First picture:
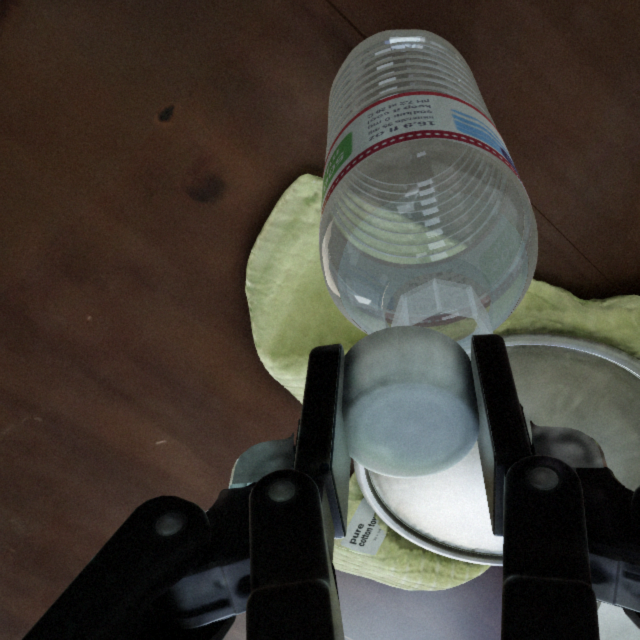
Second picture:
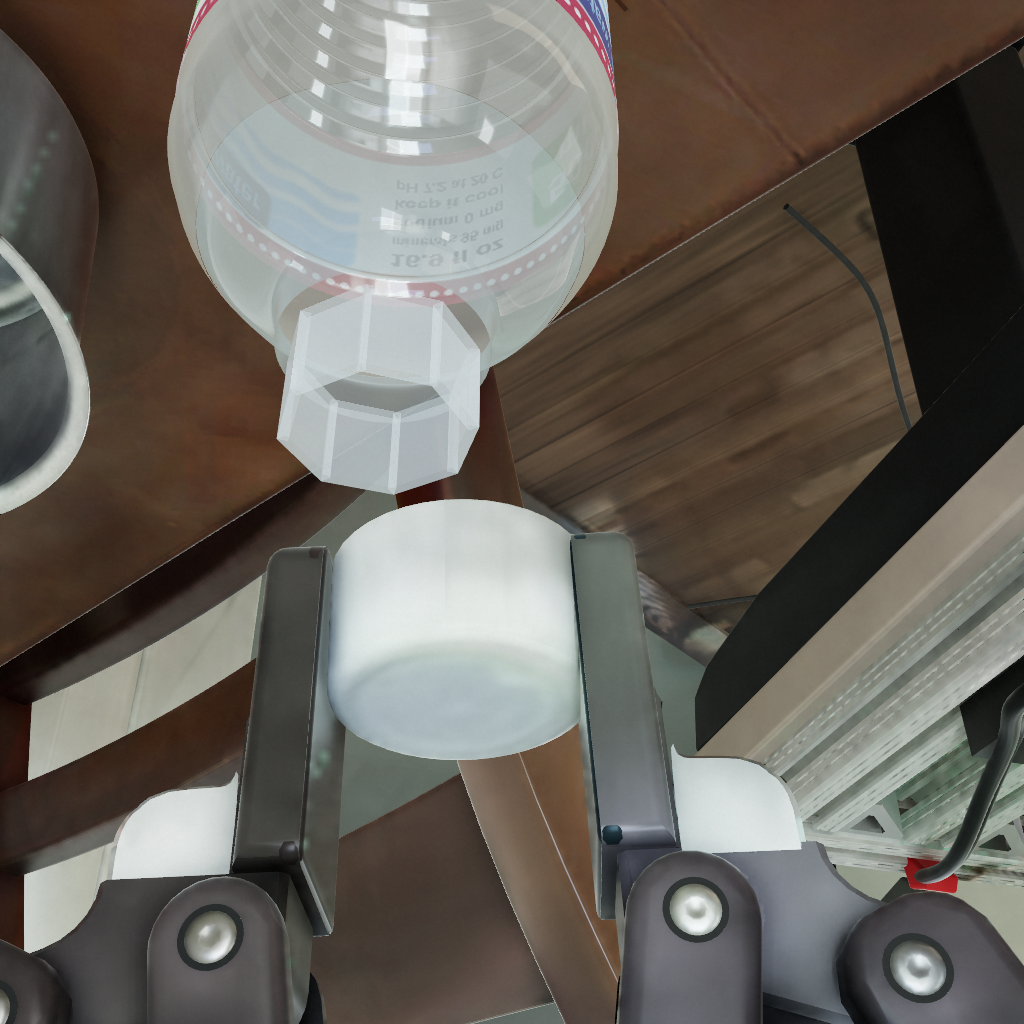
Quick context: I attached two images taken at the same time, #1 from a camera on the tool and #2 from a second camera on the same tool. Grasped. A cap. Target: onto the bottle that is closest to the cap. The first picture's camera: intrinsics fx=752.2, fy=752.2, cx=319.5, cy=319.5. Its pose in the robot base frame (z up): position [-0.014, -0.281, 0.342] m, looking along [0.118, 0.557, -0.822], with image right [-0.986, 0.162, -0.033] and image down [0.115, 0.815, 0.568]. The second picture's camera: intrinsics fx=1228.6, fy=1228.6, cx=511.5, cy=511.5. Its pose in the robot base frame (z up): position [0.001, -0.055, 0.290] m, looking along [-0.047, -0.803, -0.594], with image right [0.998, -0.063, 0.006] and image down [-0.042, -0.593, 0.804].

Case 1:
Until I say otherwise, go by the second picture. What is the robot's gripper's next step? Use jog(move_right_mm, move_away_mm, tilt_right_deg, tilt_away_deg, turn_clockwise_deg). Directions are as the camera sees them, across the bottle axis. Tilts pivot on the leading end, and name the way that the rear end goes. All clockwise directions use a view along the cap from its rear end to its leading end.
jog(-10.8, -4.3, -2, 1, 0)
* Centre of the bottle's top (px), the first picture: [444, 348]
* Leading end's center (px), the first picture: [405, 379]
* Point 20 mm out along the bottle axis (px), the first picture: [453, 402]
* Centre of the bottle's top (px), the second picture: [376, 433]
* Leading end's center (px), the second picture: [460, 576]
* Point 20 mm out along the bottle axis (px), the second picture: [365, 570]
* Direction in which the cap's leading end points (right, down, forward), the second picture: [-0.03, -0.79, 0.61]
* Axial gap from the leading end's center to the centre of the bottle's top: 17.4 mm
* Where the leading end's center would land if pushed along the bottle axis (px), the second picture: [463, 460]
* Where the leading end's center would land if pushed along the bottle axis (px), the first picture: [401, 333]
